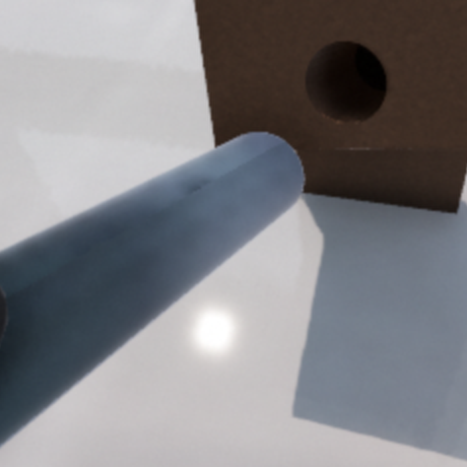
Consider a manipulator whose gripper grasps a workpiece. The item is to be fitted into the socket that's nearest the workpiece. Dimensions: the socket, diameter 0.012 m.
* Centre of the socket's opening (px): [345, 83]
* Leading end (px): [267, 171]
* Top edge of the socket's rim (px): [344, 40]
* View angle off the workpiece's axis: 34 degrees
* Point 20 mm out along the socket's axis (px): [300, 110]
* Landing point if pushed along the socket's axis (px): [315, 134]
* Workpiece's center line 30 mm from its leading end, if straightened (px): [103, 299]
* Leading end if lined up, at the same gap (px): [304, 108]
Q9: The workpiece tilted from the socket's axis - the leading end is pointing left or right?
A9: Right
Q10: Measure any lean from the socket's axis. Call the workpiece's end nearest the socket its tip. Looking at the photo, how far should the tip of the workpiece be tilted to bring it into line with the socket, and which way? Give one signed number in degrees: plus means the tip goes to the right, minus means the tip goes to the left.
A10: -6°
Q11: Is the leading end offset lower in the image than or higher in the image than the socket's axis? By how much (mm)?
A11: Lower, 7.8 mm
